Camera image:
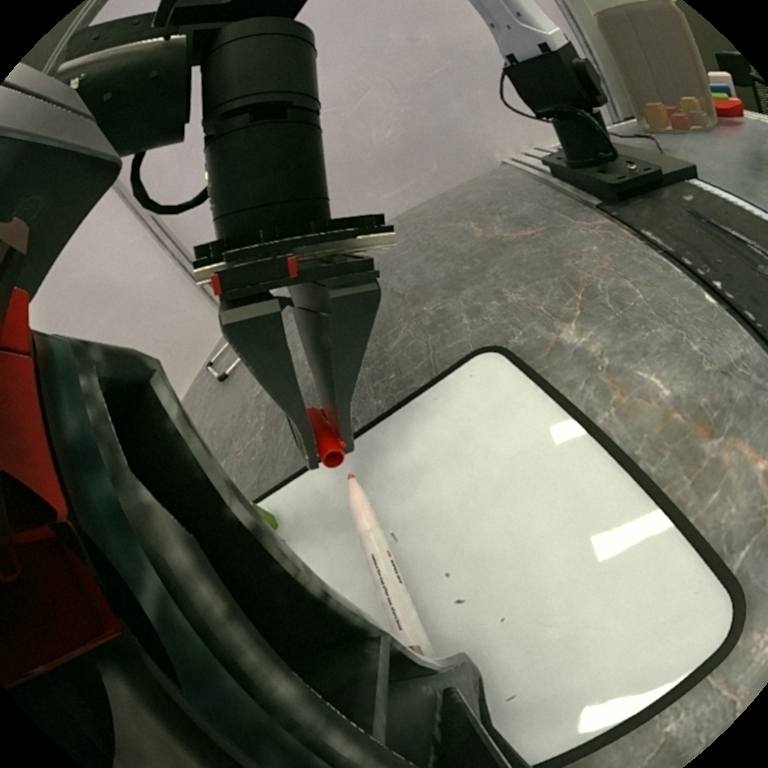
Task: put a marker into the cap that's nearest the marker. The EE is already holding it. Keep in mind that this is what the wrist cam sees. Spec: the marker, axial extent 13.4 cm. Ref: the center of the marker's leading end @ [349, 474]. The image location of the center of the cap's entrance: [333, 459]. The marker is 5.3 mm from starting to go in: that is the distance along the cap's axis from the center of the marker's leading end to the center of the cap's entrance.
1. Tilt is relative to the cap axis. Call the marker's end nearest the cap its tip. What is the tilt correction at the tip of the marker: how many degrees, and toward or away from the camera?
6° away from the camera
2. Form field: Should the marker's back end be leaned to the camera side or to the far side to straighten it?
The back end should be leaned 6° to the camera side.
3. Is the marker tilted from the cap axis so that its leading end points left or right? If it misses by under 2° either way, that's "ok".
Right
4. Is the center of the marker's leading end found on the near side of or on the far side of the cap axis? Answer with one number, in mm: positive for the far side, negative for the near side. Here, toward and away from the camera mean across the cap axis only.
7.4
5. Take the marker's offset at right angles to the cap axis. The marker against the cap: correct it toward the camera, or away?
toward the camera
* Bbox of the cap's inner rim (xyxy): [324, 451, 343, 467]
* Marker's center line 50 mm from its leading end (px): [385, 574]
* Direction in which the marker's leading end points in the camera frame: [-0.31, -0.54, 0.78]
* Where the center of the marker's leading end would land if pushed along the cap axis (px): [345, 466]
